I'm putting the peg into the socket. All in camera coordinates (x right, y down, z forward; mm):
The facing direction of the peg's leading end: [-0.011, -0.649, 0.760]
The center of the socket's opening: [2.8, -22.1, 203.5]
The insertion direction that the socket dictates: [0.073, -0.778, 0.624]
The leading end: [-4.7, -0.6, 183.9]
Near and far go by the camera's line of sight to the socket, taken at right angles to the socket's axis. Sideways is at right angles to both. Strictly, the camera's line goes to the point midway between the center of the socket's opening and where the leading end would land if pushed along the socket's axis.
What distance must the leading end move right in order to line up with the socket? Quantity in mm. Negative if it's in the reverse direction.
5.5
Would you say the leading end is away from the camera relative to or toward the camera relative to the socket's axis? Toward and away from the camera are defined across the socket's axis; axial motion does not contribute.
toward
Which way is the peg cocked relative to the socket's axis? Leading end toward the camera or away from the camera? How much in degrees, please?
11° away
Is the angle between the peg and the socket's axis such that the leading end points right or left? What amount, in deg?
4° left
